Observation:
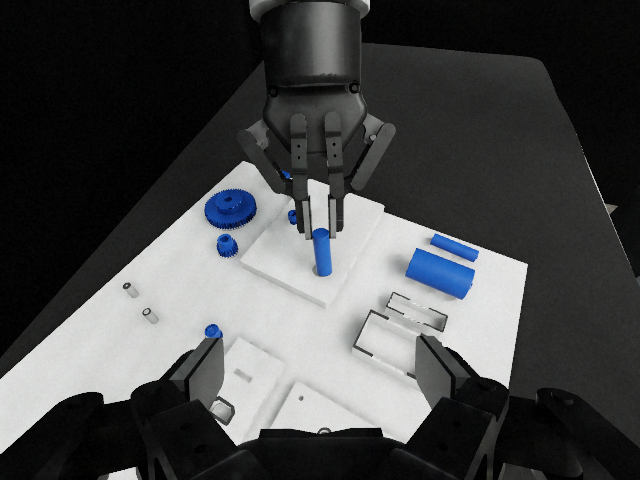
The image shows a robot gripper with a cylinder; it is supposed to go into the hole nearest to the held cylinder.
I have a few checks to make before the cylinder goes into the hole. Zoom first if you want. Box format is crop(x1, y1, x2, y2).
crop(280, 210, 380, 310)
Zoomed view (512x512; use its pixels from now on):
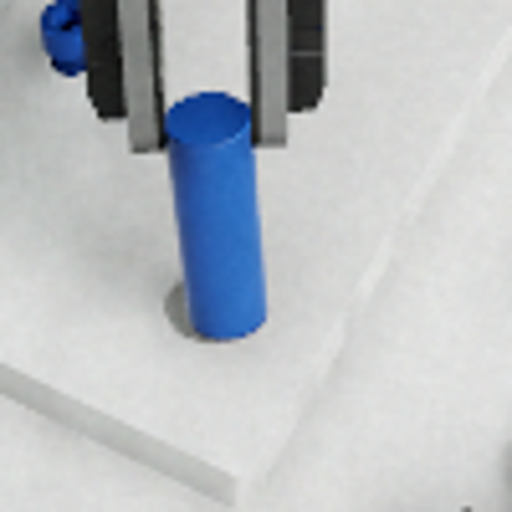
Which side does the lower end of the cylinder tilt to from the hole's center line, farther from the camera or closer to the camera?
Closer
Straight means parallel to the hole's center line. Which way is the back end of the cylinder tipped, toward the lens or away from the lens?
Away from the lens
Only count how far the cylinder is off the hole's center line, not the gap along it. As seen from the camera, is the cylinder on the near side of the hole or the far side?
near
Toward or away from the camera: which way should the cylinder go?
Away from the camera
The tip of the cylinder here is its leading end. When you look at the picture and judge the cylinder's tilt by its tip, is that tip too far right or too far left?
The tip is too far right.
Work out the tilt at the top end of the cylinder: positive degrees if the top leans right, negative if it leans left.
-5°
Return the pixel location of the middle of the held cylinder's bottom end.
(228, 313)
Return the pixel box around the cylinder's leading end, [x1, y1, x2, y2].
[187, 285, 268, 343]
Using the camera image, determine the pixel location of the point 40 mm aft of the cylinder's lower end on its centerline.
(211, 157)
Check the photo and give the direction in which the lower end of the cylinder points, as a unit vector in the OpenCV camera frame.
[0.09, 0.77, 0.63]
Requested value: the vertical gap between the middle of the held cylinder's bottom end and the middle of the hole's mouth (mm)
5 mm
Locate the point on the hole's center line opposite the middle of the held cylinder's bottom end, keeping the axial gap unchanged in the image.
(207, 292)
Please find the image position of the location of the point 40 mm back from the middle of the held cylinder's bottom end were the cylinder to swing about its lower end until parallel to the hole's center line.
(230, 188)
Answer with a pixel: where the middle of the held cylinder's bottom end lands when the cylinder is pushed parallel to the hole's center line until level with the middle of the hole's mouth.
(227, 327)
